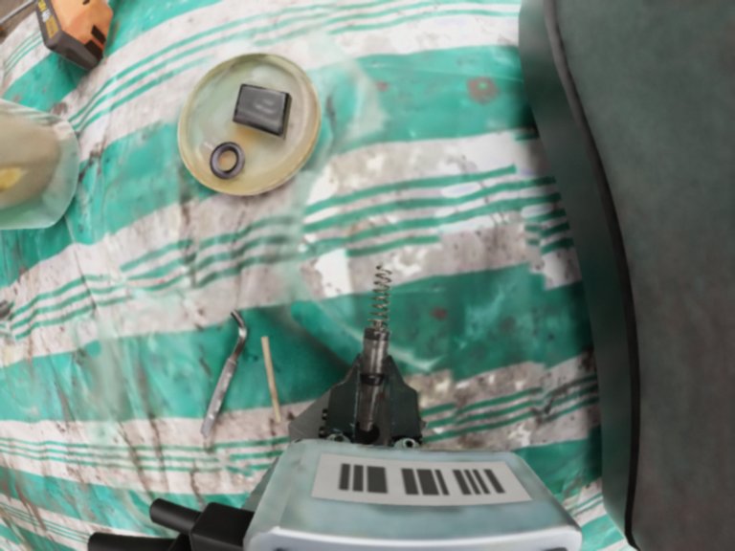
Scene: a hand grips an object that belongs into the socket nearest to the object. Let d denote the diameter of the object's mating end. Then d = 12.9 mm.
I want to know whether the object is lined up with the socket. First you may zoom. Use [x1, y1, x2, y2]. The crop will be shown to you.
[310, 340, 460, 490]
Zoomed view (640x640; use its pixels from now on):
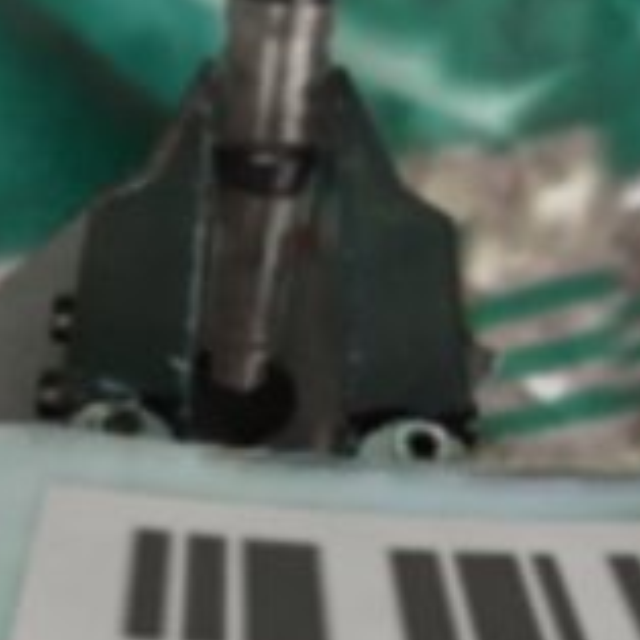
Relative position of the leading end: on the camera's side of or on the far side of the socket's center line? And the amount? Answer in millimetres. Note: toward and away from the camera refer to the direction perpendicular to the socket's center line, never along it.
0 mm
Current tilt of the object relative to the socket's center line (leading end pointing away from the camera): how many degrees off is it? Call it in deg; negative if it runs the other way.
-23
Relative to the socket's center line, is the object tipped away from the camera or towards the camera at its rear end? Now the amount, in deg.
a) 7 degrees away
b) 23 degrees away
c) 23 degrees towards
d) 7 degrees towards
b
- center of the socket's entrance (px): (231, 394)
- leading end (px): (237, 377)
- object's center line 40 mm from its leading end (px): (272, 84)
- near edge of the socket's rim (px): (224, 444)
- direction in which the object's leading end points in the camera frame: [-0.11, 0.99, 0.03]
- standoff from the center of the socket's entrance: 3 mm
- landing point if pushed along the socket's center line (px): (234, 393)
